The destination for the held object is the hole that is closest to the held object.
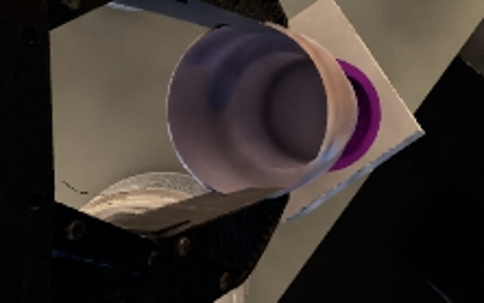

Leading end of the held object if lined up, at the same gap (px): (311, 110)
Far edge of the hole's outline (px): (279, 99)

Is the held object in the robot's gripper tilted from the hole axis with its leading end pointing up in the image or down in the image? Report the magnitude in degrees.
8 degrees up

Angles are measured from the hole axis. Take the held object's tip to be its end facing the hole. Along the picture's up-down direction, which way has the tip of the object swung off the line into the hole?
Upward
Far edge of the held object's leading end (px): (267, 94)

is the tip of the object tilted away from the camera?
no

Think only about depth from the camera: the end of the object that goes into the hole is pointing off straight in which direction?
Toward the camera
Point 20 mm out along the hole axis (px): (312, 110)
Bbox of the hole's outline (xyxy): [277, 66, 371, 162]

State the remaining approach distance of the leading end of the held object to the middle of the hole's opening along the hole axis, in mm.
Can't tell exactly at this size: about 0 to 25 mm. A closer look would settle it.
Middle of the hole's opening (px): (323, 114)
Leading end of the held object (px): (310, 110)
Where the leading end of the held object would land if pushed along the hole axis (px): (323, 114)
